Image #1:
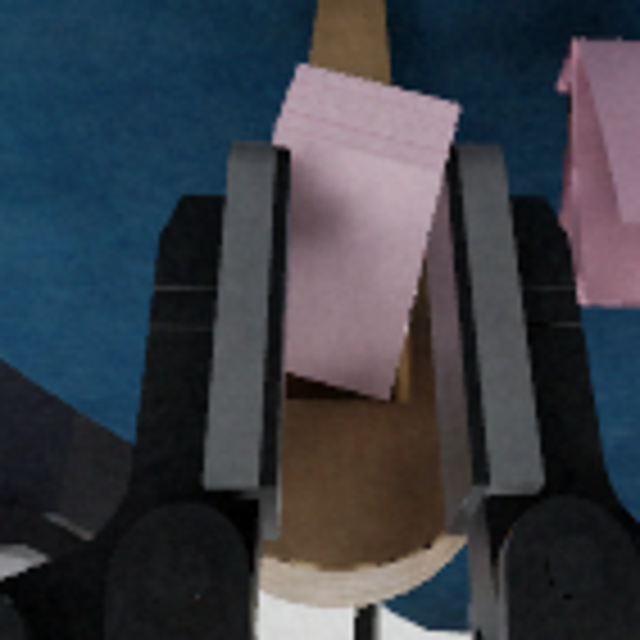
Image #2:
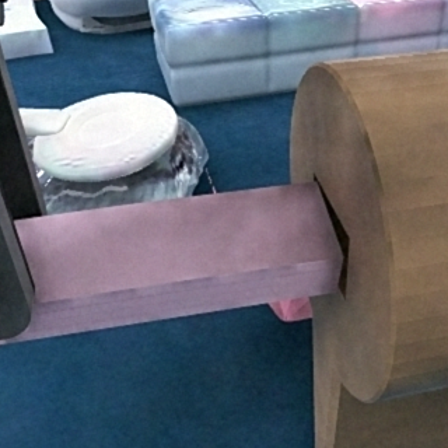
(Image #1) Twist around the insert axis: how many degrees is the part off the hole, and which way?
14°, clockwise
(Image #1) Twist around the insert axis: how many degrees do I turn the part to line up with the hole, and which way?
14°, counterclockwise
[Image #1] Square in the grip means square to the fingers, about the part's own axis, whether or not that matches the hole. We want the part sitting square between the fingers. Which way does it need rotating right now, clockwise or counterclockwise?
It needs rotating counterclockwise, by 16°.
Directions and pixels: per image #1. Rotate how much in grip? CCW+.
+16°
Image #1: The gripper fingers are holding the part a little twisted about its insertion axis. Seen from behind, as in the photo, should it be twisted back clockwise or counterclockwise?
Counterclockwise
